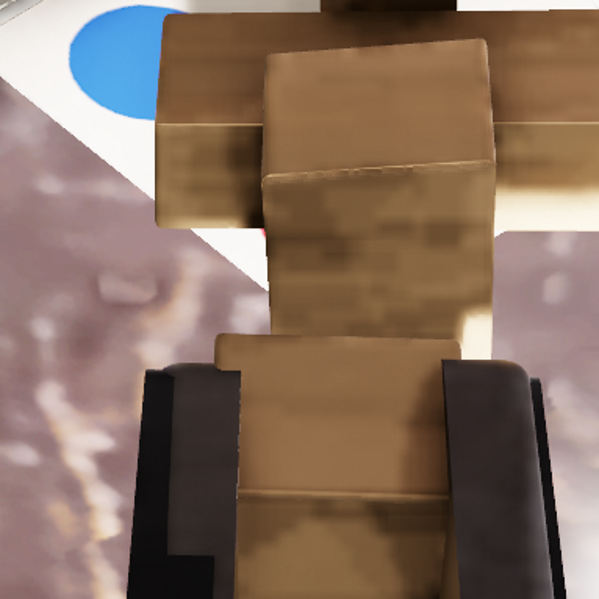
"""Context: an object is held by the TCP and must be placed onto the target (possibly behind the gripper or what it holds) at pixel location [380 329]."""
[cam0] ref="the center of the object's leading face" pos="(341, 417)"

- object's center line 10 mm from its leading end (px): (343, 525)
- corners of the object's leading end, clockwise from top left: (214, 331), (459, 325), (457, 498), (231, 502)
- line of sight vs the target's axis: 48.0°
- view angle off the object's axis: 50.5°
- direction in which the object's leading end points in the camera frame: [0.04, -0.71, 0.71]
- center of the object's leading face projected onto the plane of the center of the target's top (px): (340, 284)
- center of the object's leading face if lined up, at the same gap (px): (383, 461)
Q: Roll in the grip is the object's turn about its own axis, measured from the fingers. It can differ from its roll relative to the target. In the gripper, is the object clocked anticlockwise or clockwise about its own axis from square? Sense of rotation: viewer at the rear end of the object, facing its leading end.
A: anticlockwise
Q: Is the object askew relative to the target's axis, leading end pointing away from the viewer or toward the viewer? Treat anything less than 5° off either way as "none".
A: none
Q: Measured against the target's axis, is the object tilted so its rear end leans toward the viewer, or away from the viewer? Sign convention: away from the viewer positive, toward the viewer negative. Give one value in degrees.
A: 0.3
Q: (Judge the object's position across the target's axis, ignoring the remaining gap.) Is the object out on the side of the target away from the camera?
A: No
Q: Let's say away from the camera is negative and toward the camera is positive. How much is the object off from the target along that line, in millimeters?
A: +5.4 mm
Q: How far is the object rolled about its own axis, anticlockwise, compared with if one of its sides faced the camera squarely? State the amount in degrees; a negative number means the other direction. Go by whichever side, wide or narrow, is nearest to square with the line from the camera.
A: 1.0
